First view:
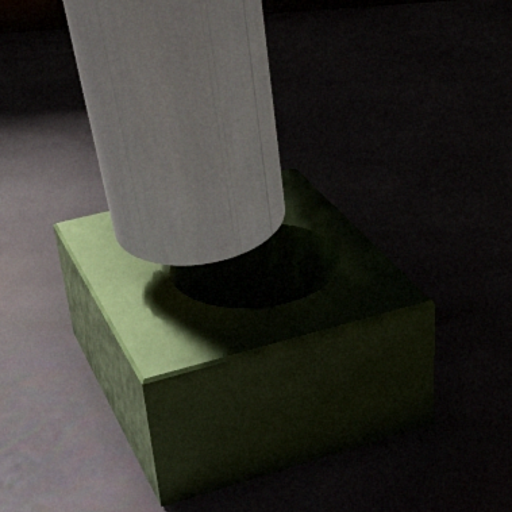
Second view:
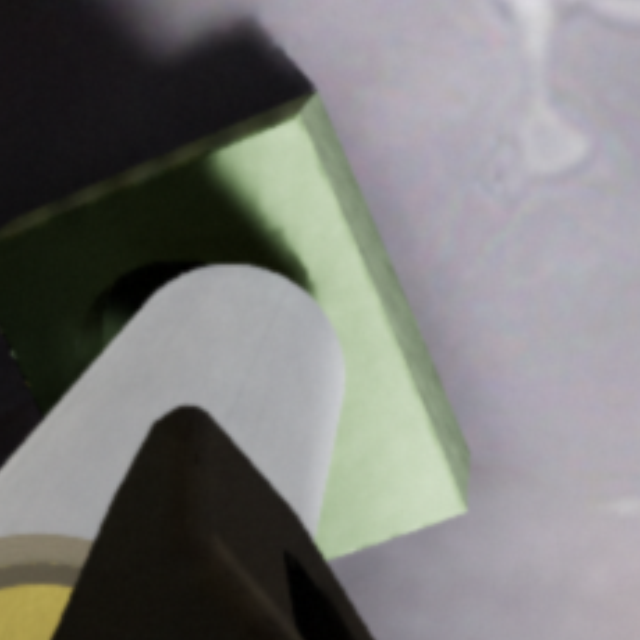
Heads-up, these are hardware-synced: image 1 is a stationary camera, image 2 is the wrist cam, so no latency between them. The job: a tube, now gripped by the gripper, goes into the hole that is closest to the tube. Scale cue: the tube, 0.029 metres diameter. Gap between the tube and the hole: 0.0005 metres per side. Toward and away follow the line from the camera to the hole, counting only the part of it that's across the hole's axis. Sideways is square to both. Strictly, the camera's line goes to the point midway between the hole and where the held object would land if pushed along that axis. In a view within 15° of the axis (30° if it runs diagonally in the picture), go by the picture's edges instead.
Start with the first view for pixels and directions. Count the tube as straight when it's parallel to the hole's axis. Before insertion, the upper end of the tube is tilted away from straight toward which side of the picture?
Left
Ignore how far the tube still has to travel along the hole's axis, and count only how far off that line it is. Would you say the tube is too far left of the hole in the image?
Yes
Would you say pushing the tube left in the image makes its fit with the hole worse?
Yes
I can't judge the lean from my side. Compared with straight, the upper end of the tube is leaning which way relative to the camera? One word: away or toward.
toward
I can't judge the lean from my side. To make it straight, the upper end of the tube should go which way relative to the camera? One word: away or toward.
away
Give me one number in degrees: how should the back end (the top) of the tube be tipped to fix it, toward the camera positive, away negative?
-4°
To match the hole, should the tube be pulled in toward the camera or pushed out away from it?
Pushed out
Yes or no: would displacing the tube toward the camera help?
No
